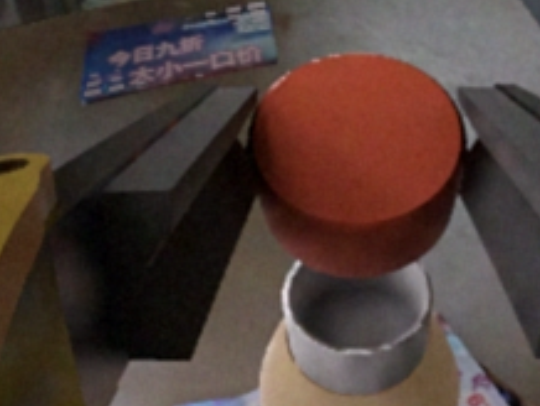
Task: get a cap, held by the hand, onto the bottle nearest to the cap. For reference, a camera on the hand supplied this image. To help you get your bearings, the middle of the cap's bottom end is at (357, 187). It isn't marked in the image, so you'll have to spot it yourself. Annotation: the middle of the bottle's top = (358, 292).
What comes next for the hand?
Swing the cap's tail end 15.3° away from the camera, pivoting on its lower end. Shift the cap 2.5 mm toward the camera. Then slide it straight on.
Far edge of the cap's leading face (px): (356, 109)
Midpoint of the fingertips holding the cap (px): (357, 134)
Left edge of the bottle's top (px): (282, 293)
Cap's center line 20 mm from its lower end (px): (356, 130)
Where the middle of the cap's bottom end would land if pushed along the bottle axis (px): (359, 284)
